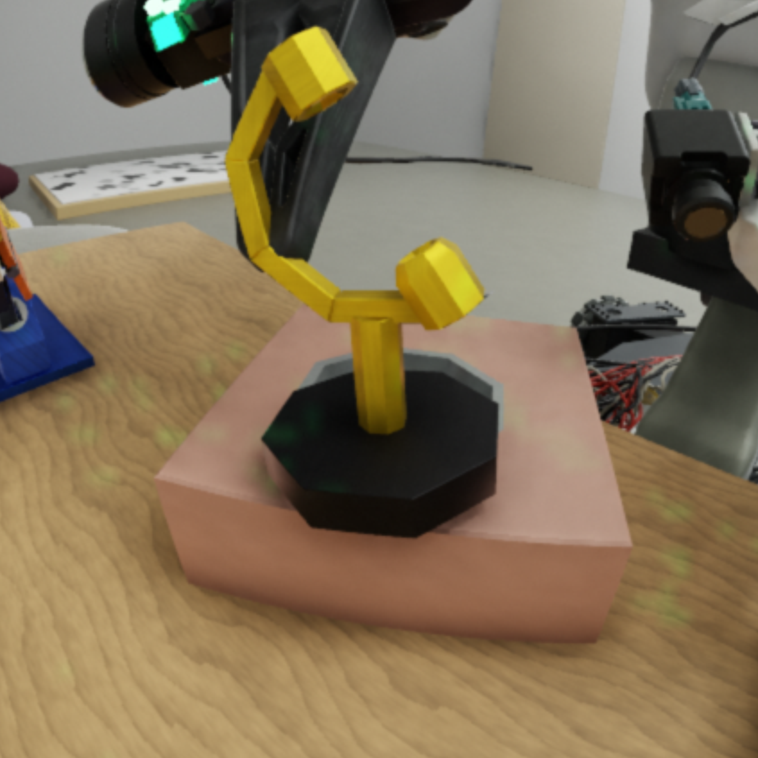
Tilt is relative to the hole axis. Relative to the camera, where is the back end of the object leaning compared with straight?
Away from the camera
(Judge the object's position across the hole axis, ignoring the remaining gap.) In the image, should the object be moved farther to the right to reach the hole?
Yes
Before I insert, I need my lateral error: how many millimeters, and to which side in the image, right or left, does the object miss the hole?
3.0 mm, left
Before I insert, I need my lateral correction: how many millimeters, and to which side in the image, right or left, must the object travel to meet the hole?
3.0 mm, right
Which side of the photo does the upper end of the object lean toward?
The left.
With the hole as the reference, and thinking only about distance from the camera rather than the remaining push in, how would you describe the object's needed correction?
Further from the camera
